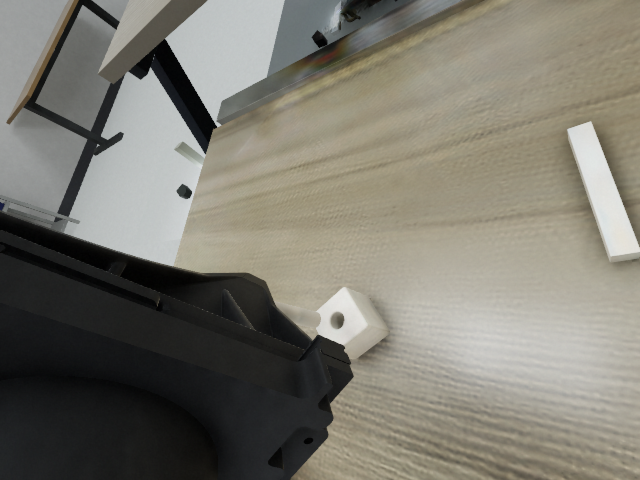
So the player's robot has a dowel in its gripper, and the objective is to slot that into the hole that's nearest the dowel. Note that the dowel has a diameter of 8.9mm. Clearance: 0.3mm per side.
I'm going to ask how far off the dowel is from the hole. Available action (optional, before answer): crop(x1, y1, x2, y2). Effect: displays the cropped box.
crop(260, 290, 360, 390)
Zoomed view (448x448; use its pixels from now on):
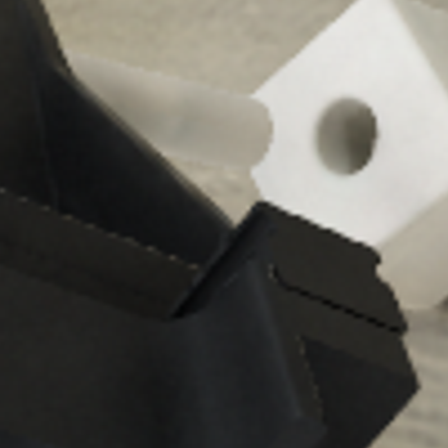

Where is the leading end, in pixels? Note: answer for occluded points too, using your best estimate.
(248, 134)

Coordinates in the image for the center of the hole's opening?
(343, 135)

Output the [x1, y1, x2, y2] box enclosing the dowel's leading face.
[223, 98, 274, 171]

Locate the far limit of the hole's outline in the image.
(312, 127)

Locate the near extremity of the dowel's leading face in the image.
(273, 141)

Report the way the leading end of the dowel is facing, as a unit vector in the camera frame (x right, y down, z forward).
[0.70, 0.32, 0.64]

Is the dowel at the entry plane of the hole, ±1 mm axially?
No

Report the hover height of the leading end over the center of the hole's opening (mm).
15.5 mm

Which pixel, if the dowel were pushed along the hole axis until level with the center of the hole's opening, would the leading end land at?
(322, 153)

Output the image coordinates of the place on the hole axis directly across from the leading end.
(270, 115)

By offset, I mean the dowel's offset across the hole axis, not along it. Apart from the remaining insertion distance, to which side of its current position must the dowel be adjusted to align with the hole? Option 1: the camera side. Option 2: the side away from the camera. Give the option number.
1

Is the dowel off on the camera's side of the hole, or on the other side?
the other side

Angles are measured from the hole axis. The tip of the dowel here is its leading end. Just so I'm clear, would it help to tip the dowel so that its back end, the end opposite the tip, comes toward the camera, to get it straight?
Yes

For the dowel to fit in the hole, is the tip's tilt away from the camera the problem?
No
